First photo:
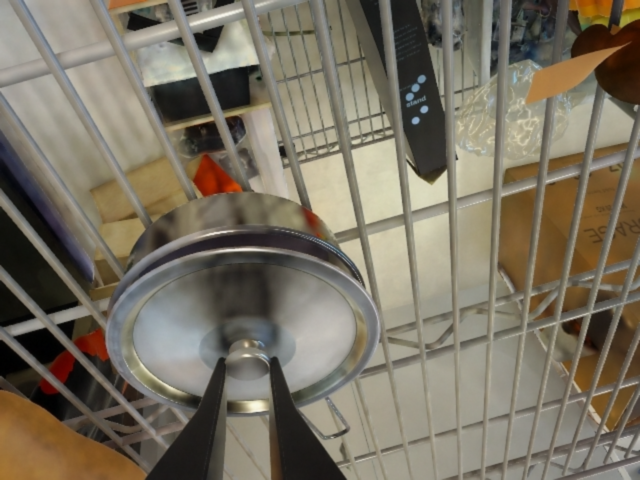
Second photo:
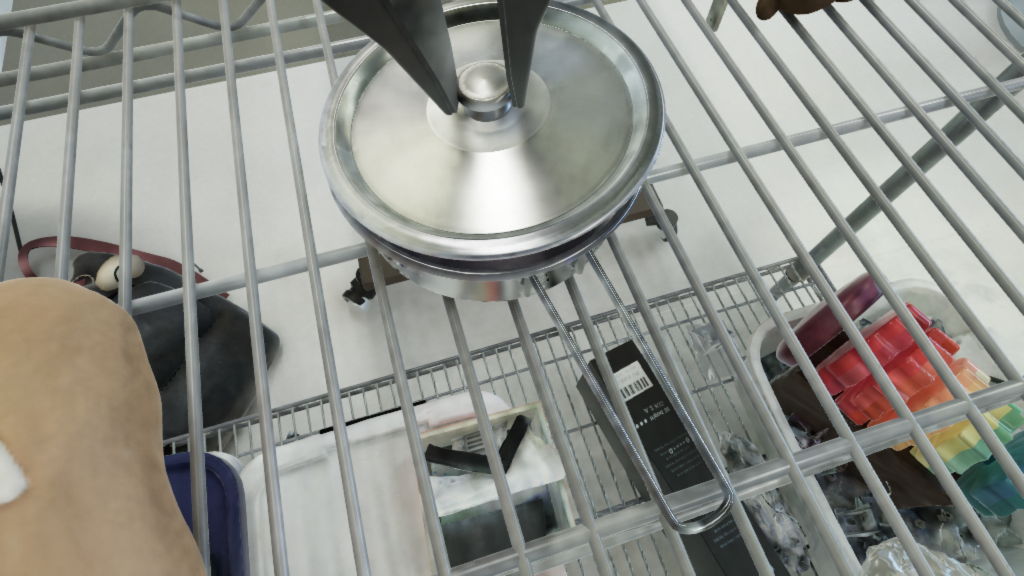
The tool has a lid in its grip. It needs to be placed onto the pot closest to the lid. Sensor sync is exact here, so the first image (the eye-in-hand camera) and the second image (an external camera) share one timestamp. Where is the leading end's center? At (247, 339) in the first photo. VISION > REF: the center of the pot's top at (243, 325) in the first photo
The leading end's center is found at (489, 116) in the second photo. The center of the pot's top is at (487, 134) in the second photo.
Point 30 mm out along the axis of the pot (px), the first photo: (251, 394)
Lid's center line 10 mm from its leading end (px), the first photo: (248, 361)
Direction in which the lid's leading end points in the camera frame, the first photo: [-0.11, -0.67, 0.74]
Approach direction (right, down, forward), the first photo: [-0.19, -0.67, 0.72]
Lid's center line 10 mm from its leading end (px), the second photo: (485, 90)
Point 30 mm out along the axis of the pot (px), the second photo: (483, 50)
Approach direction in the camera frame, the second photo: [-0.01, 0.44, 0.90]
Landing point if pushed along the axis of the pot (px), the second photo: (490, 133)
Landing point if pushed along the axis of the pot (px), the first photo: (246, 324)
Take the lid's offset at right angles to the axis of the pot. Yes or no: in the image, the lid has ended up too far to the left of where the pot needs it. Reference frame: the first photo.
No
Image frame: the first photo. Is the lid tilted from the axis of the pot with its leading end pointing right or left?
Right
